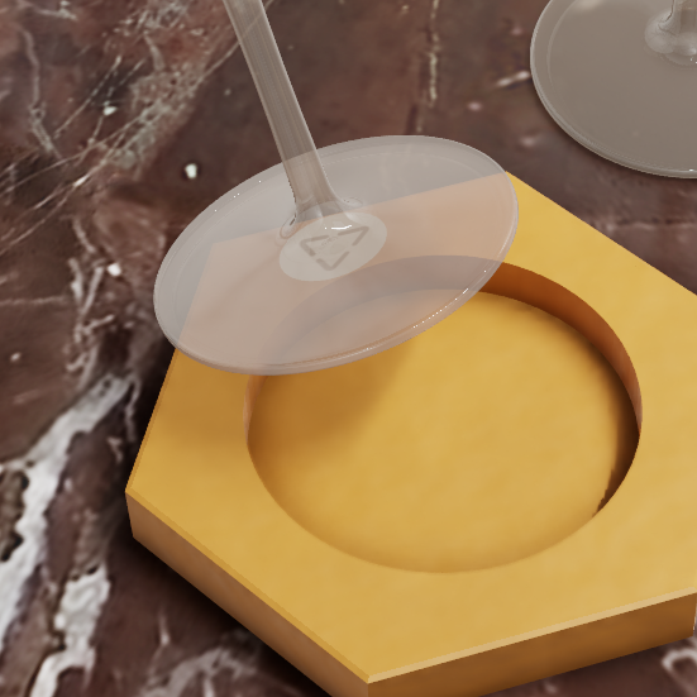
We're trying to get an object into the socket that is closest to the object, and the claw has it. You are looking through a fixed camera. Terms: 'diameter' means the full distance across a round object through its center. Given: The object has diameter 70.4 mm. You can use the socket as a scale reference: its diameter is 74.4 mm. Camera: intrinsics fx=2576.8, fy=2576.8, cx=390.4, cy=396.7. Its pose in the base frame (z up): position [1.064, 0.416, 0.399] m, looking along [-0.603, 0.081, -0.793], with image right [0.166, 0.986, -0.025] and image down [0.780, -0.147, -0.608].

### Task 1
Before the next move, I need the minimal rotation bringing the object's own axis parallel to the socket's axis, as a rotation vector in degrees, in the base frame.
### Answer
[-12, 17, 0]
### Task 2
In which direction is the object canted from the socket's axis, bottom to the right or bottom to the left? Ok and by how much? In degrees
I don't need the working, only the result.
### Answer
14° right
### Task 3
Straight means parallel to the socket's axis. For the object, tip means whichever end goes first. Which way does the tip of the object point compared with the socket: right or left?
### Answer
Right
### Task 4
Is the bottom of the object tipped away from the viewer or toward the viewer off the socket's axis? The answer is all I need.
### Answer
Toward
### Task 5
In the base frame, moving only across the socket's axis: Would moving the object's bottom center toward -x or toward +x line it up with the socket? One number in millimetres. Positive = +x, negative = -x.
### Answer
23.8
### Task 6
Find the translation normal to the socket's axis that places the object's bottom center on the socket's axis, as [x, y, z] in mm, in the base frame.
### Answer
[23.8, 15.6, 0.0]
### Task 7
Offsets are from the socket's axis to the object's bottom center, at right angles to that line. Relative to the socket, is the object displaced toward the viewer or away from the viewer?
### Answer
Away from the viewer
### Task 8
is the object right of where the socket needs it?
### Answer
no
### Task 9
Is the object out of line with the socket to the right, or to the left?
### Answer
left
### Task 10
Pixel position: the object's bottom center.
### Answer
(335,254)
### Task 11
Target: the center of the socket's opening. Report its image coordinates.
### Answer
(442,406)
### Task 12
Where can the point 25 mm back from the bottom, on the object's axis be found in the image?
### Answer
(295,144)
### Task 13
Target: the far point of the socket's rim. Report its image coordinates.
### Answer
(433,255)
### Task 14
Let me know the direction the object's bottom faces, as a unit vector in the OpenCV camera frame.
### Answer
[0.28, 0.76, 0.59]
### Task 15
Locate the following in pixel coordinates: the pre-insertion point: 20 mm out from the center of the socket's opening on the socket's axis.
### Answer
(441,339)
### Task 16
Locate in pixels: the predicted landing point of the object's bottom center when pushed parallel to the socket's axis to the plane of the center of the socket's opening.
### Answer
(340,321)
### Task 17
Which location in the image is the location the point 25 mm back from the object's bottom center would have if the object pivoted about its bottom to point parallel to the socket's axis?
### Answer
(329,162)
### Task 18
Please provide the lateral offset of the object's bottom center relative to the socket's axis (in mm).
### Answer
28.5
